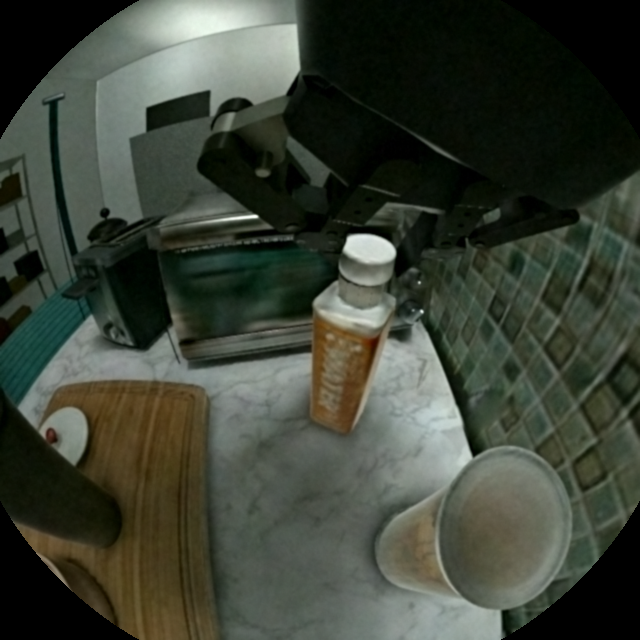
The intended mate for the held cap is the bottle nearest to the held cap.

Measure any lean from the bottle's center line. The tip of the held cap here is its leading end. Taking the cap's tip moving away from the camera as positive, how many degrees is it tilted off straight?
11°
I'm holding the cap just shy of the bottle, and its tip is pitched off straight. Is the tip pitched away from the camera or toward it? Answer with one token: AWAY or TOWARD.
AWAY
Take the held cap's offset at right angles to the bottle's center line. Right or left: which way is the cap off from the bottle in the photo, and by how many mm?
Right, 2 mm
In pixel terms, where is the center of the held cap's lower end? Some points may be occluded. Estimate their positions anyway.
(365, 269)
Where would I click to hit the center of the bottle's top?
(362, 275)
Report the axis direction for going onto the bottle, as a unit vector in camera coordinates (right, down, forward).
[-0.05, 0.80, 0.60]
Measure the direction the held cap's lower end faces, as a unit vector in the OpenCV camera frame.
[-0.02, 0.67, 0.74]
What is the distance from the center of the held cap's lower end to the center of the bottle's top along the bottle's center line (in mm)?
5 mm
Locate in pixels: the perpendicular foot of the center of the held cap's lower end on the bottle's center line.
(363, 269)
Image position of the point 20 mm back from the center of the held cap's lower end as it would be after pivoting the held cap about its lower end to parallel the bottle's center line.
(369, 245)
